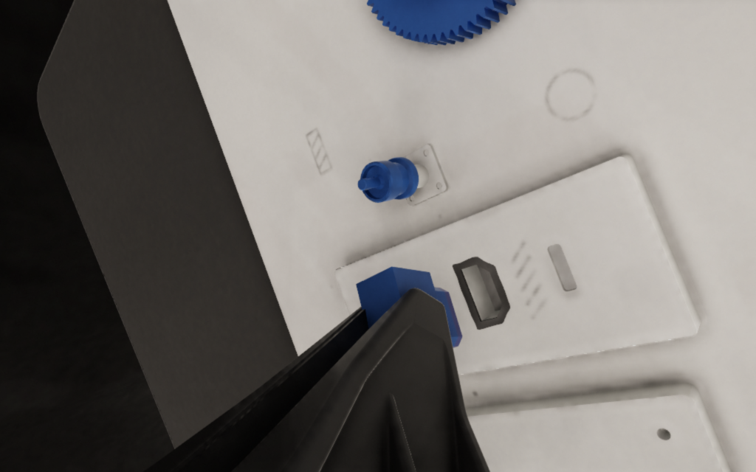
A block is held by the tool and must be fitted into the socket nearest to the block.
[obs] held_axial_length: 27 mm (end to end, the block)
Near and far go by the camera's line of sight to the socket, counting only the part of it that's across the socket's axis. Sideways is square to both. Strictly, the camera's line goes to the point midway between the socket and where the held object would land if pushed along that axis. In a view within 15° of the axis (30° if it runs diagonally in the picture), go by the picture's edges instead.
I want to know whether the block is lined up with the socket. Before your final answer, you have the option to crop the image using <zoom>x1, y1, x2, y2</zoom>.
<zoom>390, 200, 550, 360</zoom>
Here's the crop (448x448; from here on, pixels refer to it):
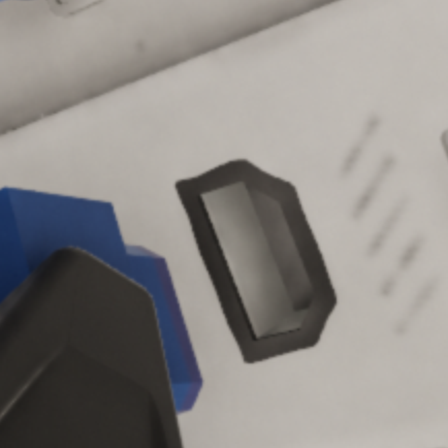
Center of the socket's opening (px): (260, 258)
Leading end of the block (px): (151, 332)
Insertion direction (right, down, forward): [0.60, -0.18, 0.78]
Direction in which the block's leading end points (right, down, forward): [0.62, 0.14, 0.77]
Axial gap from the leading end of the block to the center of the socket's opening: 31.7 mm
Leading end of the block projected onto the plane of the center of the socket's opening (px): (288, 246)
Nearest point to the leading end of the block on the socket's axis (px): (120, 344)
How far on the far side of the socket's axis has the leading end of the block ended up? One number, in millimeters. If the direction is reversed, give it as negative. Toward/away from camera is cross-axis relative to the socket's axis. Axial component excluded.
-4.0
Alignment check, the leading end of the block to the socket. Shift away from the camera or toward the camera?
Away
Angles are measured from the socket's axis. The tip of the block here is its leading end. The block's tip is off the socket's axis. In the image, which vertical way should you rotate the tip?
Up
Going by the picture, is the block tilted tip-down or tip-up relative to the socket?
tip-down
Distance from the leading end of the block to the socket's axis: 4.1 mm
